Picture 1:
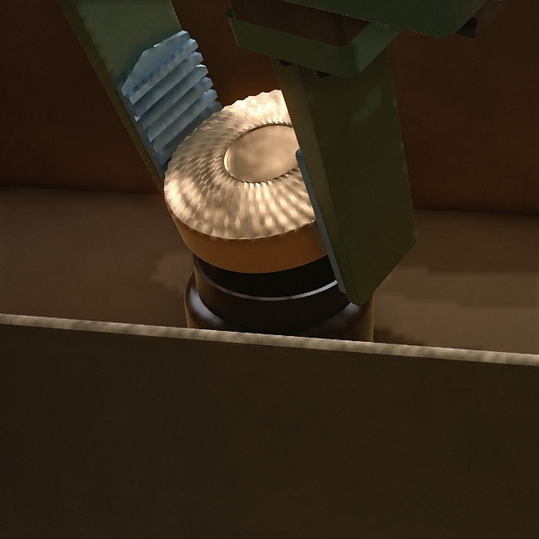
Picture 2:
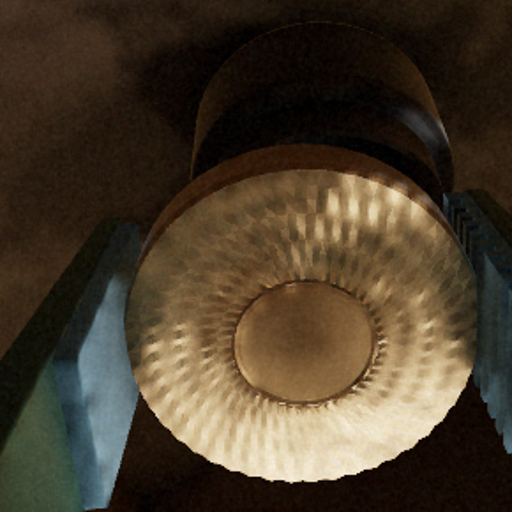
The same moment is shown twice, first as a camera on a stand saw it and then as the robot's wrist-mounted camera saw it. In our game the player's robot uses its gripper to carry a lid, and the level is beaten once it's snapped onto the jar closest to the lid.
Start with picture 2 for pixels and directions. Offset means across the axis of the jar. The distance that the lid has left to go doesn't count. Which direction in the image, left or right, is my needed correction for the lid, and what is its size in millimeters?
Right, 6 mm
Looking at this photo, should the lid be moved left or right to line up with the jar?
It should be moved right.
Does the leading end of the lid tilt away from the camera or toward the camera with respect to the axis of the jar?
away
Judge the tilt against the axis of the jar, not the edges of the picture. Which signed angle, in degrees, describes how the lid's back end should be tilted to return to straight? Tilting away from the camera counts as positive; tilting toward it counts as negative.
+17°
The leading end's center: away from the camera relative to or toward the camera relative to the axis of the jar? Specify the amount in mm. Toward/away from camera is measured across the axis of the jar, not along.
toward, 4 mm
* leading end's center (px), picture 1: [279, 192]
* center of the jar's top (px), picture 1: [276, 249]
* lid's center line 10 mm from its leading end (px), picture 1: [269, 163]
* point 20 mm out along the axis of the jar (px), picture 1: [273, 186]
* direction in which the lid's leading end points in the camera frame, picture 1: [0.26, 0.65, 0.72]
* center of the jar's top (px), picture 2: [327, 234]
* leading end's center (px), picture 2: [300, 303]
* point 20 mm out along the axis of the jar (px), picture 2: [336, 307]
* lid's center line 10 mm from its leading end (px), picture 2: [303, 333]
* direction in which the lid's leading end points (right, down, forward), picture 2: [-0.03, -0.37, 0.93]
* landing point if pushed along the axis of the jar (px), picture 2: [295, 220]
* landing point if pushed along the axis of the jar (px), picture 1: [283, 263]
